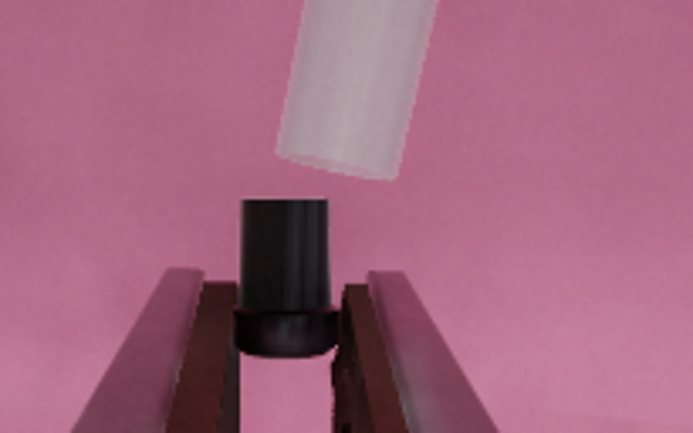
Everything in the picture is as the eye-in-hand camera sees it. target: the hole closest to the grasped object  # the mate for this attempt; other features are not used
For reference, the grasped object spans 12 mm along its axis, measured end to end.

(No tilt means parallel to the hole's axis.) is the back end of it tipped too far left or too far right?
right
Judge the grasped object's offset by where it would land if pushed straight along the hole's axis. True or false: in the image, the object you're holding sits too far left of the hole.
True
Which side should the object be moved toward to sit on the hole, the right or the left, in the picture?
right
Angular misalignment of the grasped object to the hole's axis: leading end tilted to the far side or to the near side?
far side
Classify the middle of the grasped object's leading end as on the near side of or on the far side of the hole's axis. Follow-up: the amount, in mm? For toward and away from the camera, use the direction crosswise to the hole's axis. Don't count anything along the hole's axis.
Can't tell exactly from this view: probably between 8.0 mm to the near side and 3.0 mm to the far side. I'd look again from closer, or from another side.
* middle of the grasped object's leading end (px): (284, 199)
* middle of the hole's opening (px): (335, 165)
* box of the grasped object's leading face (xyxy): [239, 198, 330, 199]
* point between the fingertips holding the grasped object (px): (283, 390)
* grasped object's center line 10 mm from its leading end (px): (285, 326)
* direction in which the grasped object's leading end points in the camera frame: [0.00, -0.99, -0.15]
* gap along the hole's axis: 3.3 mm
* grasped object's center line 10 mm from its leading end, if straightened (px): (260, 320)
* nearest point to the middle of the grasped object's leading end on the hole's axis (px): (326, 207)
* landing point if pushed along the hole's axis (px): (293, 157)
